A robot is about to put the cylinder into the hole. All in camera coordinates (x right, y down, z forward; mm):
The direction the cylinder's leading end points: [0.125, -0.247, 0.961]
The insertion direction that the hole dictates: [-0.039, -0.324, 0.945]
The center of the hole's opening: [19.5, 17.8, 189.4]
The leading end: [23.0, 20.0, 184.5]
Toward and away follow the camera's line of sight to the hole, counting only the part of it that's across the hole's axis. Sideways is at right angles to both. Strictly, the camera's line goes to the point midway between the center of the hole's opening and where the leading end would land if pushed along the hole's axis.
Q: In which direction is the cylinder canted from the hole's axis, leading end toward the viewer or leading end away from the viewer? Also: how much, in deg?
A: Away, 7.4°
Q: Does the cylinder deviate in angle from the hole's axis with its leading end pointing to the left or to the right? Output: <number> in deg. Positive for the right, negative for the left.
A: 7.3
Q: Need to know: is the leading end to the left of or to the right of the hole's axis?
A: Right
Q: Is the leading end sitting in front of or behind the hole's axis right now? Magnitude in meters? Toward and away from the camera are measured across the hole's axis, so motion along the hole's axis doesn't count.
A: Behind, 0.002 m
